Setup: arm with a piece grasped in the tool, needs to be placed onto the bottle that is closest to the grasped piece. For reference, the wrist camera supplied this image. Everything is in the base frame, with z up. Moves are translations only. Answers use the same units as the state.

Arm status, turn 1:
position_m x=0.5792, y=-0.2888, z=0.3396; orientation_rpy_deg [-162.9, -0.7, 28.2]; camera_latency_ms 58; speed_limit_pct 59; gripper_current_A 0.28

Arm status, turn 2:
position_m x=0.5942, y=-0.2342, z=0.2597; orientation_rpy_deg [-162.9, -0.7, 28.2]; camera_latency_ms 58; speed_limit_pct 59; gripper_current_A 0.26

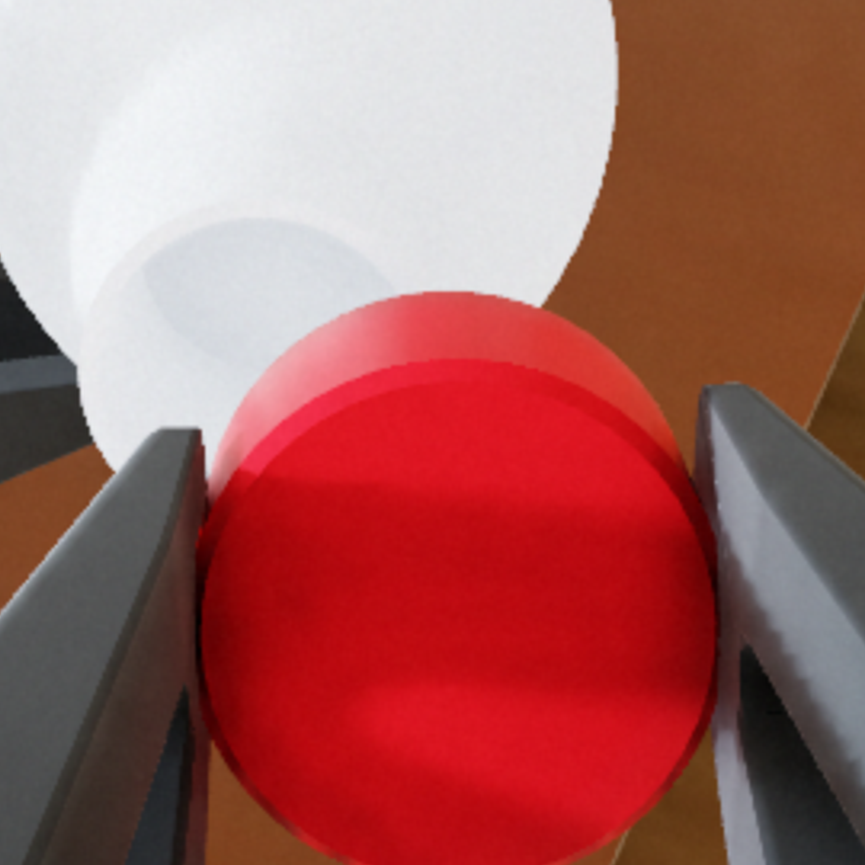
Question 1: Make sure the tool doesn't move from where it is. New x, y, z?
x=0.5942, y=-0.2342, z=0.2597
